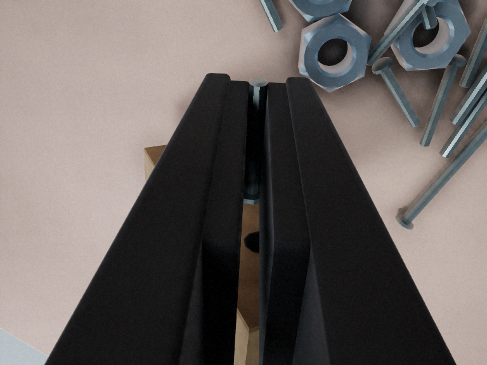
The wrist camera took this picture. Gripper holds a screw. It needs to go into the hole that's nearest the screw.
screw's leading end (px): (251, 199)
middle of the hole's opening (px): (261, 242)
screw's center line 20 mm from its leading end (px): (256, 107)
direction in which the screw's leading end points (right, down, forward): [-0.03, 0.77, 0.63]
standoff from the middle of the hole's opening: 11.7 mm
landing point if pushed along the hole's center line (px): (246, 245)

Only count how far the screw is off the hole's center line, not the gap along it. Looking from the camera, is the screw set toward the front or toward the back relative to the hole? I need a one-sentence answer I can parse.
It is set toward the front.

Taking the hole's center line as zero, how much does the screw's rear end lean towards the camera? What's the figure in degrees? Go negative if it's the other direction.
8

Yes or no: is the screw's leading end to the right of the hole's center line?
no

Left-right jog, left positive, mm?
-3.0 mm
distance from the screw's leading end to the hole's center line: 3.4 mm
